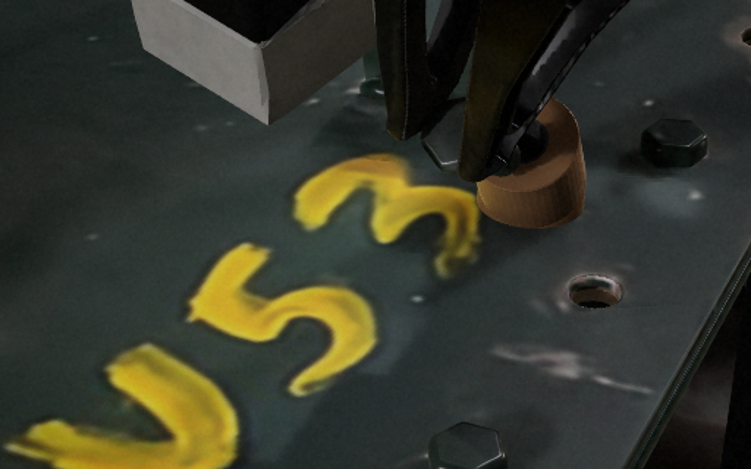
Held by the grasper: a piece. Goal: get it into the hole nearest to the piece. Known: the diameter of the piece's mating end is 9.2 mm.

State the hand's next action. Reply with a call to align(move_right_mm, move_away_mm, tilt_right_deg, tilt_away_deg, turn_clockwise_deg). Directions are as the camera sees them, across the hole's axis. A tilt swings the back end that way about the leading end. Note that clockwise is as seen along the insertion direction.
align(5.6, 5.5, 14, 14, 0)
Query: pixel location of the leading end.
[503, 158]
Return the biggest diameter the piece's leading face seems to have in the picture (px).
40
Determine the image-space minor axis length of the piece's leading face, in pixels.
37
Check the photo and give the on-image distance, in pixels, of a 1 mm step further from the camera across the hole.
3.7
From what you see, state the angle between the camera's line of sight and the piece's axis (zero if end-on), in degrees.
20
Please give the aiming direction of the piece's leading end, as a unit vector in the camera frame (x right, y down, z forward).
[0.36, 0.12, 0.92]
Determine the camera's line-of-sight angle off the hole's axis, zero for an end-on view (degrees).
28
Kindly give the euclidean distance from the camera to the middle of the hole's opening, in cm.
42.7 cm
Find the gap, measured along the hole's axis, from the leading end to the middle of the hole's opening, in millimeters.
4
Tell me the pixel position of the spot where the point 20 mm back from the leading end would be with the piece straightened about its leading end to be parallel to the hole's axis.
[493, 119]
